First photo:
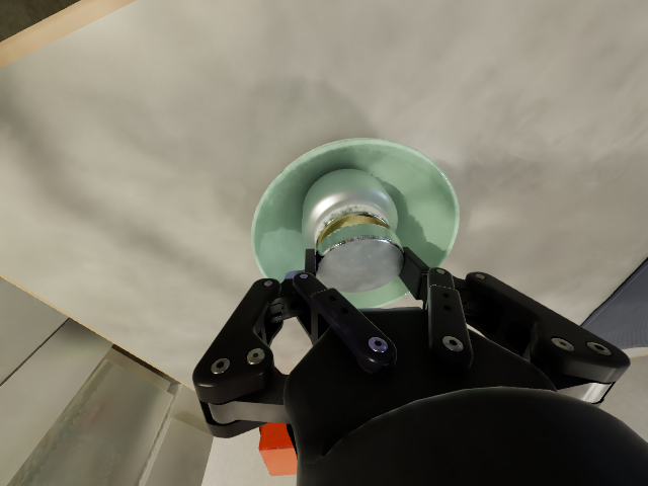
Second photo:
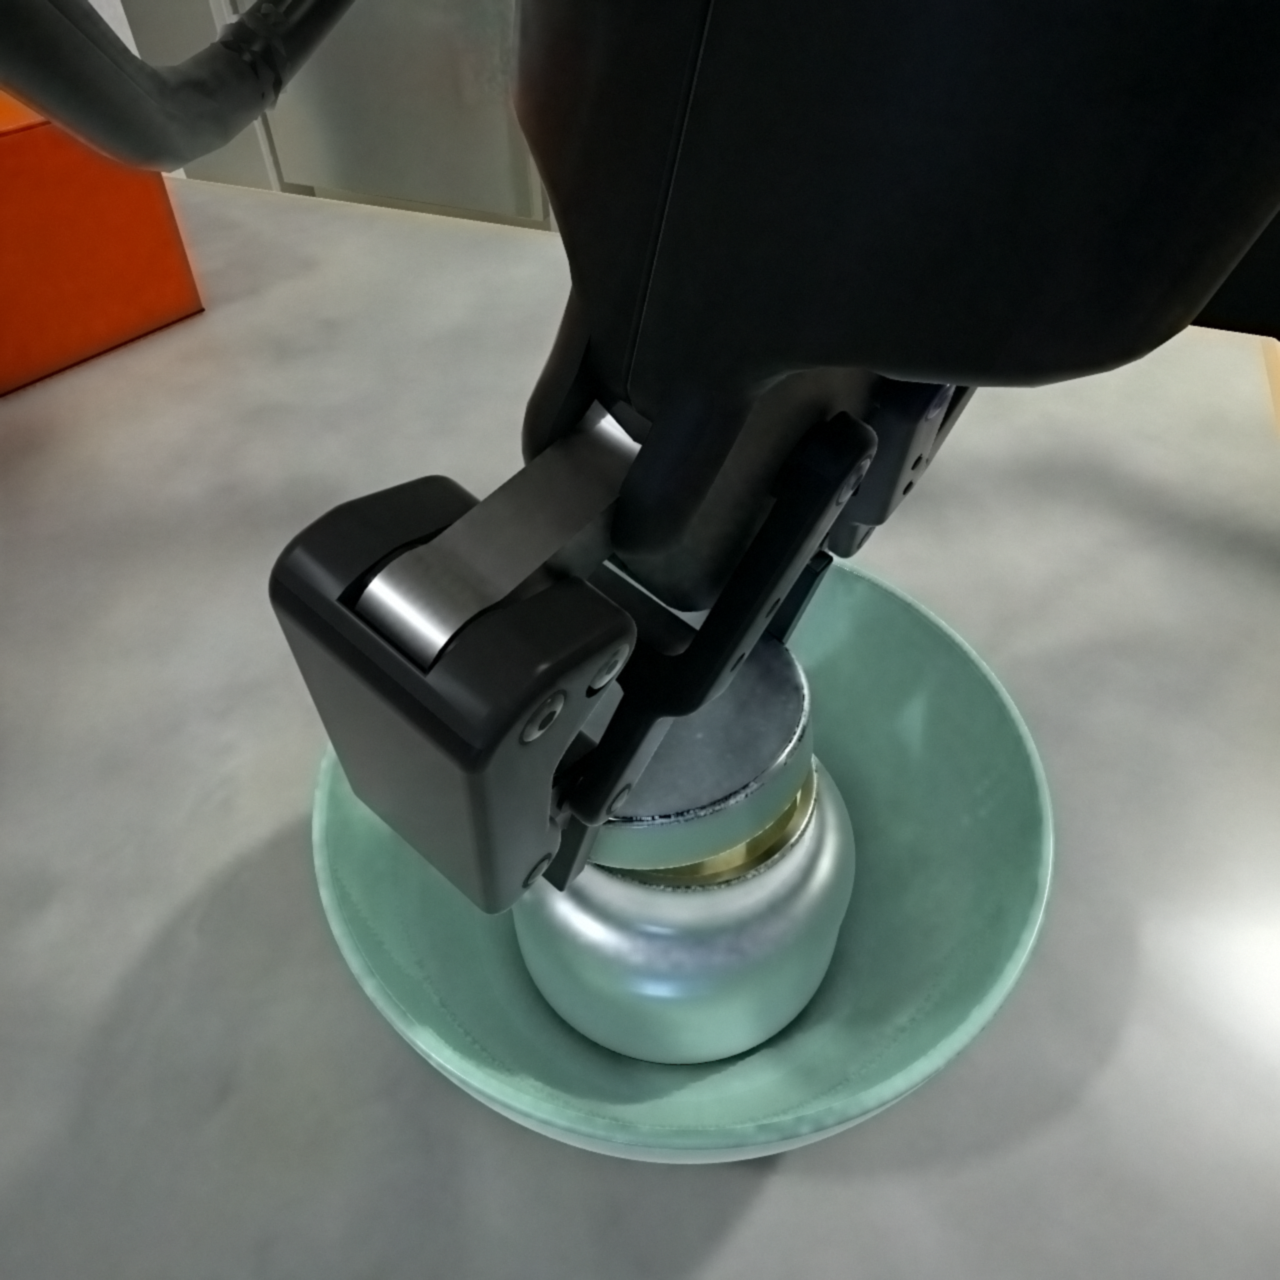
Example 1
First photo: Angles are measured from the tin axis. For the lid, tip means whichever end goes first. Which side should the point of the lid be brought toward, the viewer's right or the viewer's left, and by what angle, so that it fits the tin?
The viewer's left, 4°

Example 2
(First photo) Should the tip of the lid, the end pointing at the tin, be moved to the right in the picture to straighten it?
No

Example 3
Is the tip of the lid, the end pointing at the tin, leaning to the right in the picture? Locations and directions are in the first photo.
Yes

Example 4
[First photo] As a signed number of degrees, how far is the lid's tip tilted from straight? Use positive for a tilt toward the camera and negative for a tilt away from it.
+10°

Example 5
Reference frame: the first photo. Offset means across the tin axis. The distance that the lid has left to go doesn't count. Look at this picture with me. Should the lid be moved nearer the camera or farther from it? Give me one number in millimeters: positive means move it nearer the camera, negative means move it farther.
+4.9 mm
